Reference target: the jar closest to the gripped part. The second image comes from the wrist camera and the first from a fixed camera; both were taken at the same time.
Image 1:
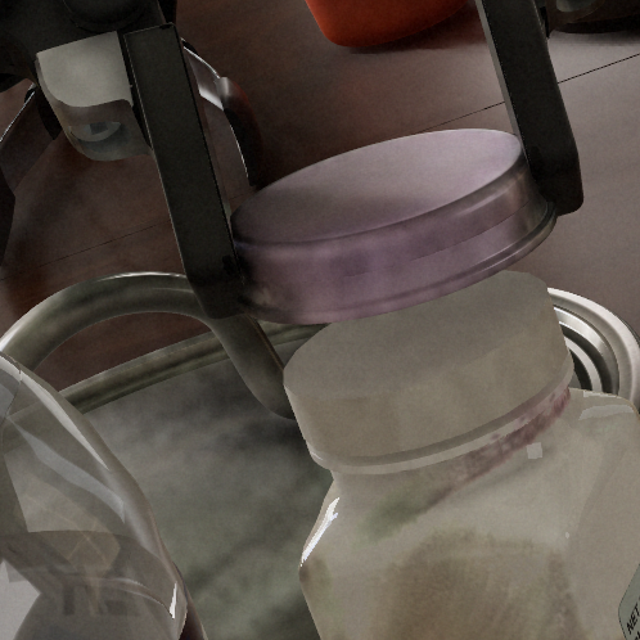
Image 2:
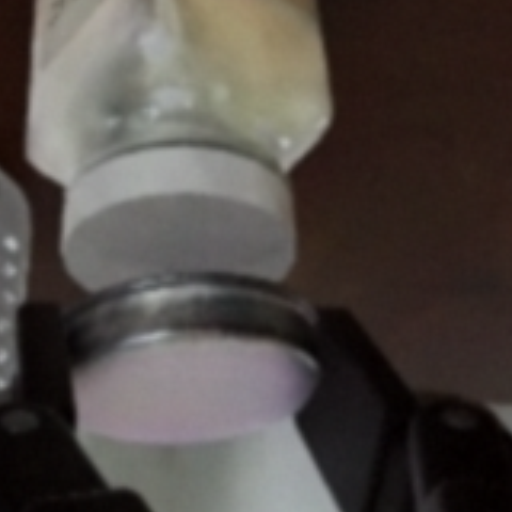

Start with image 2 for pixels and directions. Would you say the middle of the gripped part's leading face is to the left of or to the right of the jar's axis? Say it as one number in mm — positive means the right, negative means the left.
0.5

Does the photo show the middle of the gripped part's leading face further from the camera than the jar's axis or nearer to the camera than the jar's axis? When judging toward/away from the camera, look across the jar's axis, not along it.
Further

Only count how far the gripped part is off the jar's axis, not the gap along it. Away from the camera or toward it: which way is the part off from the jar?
away

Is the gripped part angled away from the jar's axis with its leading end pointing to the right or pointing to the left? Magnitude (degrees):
Left, 3°

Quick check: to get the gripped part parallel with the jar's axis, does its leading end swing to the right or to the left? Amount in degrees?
Right, 3°
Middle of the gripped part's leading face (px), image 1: (397, 258)
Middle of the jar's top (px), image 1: (414, 332)
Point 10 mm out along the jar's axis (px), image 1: (391, 267)
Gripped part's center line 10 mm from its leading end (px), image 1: (377, 190)
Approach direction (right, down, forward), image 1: [0.32, 0.89, 0.33]
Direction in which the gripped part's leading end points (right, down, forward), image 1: [0.27, 0.91, 0.32]
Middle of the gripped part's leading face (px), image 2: (183, 337)
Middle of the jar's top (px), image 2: (179, 258)
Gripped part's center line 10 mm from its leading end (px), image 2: (187, 394)
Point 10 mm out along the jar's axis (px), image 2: (180, 312)
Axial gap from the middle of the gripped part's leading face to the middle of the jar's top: 12.3 mm
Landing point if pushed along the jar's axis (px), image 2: (182, 271)
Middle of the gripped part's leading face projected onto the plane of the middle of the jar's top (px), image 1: (426, 339)
